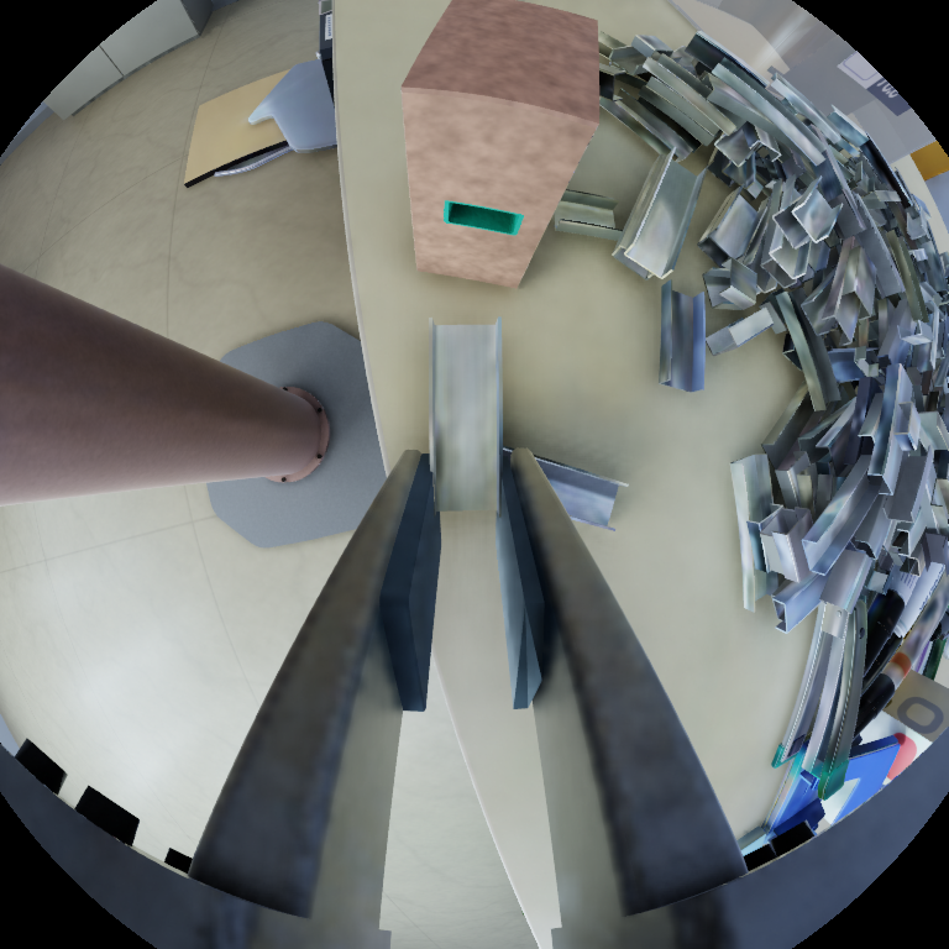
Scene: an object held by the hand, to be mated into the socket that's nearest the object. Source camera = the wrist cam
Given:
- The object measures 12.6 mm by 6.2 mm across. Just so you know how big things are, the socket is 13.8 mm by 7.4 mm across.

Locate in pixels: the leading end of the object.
[465, 321]
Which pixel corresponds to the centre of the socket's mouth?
[482, 218]
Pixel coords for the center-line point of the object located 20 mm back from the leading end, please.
[466, 430]
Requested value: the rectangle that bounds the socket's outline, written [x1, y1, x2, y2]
[447, 202, 519, 234]
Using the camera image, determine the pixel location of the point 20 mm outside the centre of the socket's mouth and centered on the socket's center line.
[464, 303]
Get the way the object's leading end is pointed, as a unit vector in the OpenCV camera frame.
[-0.01, -0.99, -0.12]
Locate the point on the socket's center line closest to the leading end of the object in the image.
[461, 321]
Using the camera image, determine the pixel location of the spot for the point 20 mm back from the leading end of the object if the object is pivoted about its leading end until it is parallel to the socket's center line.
[445, 428]
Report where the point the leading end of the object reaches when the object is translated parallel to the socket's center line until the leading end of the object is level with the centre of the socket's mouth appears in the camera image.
[485, 218]
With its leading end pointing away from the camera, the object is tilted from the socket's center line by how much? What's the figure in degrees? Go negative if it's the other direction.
-5
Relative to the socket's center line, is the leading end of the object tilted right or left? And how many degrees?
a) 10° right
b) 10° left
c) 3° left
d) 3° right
b
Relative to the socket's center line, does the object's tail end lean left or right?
right
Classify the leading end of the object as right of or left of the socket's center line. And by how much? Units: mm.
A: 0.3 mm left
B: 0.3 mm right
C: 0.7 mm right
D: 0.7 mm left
C
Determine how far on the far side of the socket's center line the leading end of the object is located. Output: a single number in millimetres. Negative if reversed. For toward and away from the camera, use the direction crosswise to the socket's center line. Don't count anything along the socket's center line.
-0.3
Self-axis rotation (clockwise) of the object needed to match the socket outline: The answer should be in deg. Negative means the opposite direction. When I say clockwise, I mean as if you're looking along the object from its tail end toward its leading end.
3
